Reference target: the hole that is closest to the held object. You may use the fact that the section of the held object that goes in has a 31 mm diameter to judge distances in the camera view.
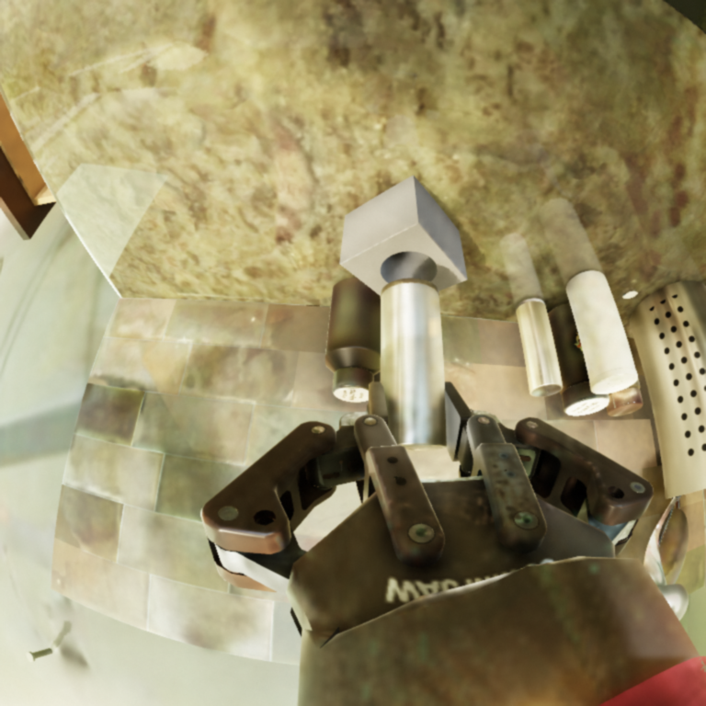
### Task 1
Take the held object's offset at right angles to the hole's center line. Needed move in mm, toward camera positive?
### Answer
-5.5 mm
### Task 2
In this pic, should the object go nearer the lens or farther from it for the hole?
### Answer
Farther
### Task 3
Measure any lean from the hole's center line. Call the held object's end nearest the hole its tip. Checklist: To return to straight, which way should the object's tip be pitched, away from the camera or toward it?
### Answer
The tip should be pitched 7° away from the camera.
